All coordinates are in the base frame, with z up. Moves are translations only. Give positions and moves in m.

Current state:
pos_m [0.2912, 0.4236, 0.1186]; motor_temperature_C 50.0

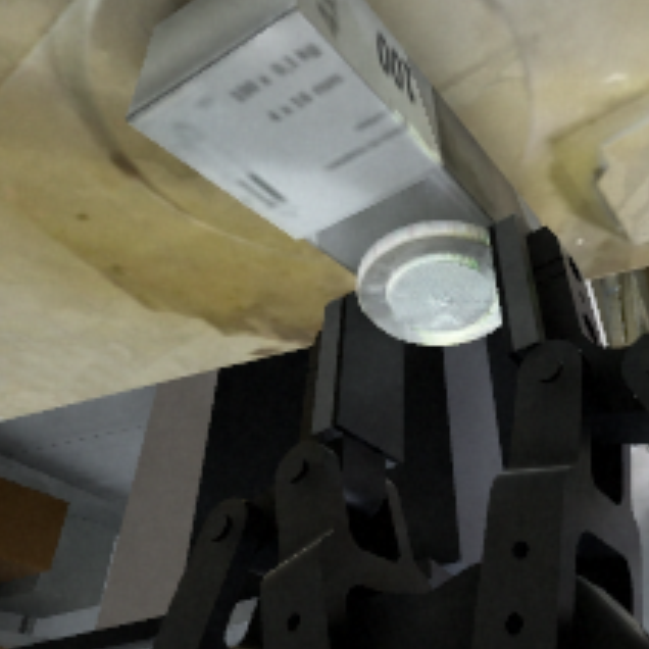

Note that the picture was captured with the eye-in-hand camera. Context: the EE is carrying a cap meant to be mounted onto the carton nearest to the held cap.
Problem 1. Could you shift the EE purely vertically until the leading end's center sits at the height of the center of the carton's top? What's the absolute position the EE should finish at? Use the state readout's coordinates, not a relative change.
[0.2912, 0.4236, 0.1114]
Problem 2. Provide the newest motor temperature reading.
50.0 C
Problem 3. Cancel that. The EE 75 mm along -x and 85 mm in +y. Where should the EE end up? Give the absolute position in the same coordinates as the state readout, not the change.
[0.2162, 0.5086, 0.1186]
